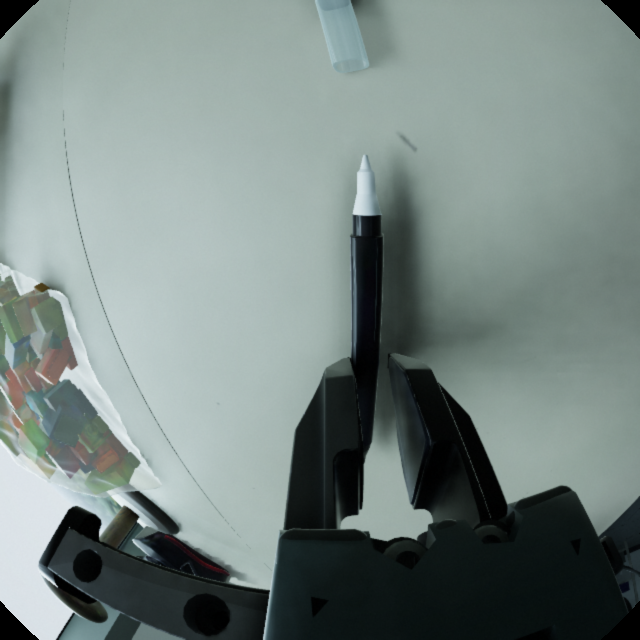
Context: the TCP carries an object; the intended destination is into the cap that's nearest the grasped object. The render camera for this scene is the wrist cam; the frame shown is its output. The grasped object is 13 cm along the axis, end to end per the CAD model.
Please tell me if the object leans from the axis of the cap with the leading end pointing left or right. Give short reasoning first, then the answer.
Leading end at [365, 153]
50 mm back along its center line: [366, 317]
If it were straight, that would be at [388, 316]
The difference has a component of 22.0 px left
At about 3.11 px/mm, that's 22.0 / 3.11 = 7.1 mm
Its back end leans asin(7.1 / 50) = 8° that way, so its leading end points right
Final answer: right
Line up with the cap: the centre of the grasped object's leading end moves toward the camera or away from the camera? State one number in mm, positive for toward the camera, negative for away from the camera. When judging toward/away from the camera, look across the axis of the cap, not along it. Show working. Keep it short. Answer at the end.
Leading end at [365, 153], cap at [351, 65]
Gap along the axis ≈ 29.2 mm
Pushed straight in, it lands at [344, 62]
Its miss has a component of 4.5 px toward the camera
Scale that way ≈ 1.26 px/mm
Offset = 4.5 / 1.26 = 3.6 mm
Final answer: -3.6
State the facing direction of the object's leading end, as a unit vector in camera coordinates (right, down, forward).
[-0.05, -0.90, -0.44]
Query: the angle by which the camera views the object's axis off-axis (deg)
84°
